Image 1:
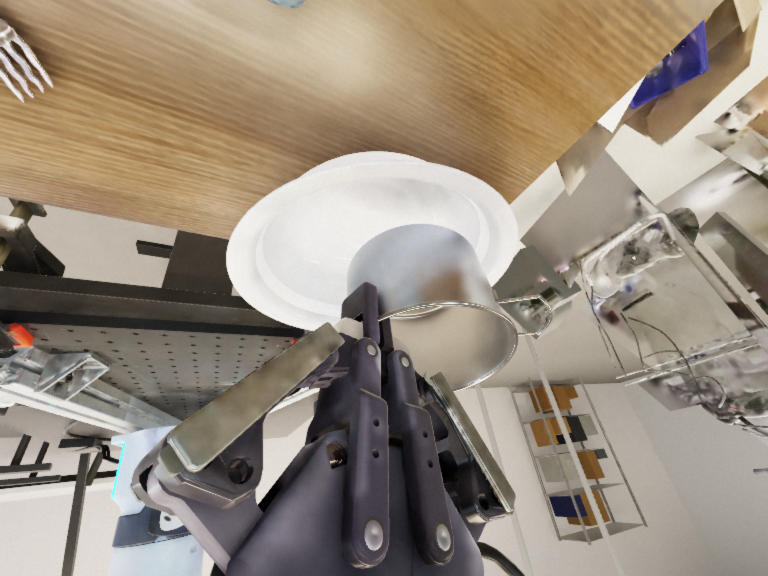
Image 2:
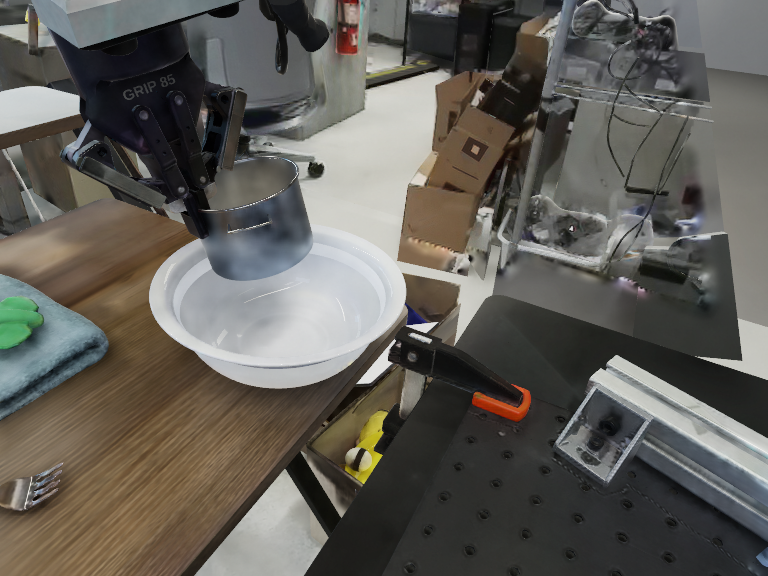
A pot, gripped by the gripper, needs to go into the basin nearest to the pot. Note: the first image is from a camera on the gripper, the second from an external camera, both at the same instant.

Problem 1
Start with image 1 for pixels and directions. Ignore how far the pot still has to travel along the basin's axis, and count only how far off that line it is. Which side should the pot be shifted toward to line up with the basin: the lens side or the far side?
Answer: the far side
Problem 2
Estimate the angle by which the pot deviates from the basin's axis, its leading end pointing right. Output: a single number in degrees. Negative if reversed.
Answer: +1
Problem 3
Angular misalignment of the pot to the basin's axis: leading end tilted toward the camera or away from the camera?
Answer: Away
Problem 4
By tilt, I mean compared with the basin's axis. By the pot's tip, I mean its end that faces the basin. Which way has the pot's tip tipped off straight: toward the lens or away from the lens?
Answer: Away from the lens, by 13°.
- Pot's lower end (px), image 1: (412, 277)
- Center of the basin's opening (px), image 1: (375, 280)
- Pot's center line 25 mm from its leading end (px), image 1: (417, 303)
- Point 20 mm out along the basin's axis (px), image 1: (378, 303)
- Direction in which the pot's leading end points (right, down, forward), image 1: [-0.08, -0.72, 0.69]
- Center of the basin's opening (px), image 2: (284, 282)
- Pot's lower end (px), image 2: (263, 250)
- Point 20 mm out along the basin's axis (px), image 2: (284, 262)
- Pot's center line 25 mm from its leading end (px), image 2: (254, 225)
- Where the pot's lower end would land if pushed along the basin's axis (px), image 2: (263, 265)
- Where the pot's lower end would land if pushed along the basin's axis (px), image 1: (408, 260)
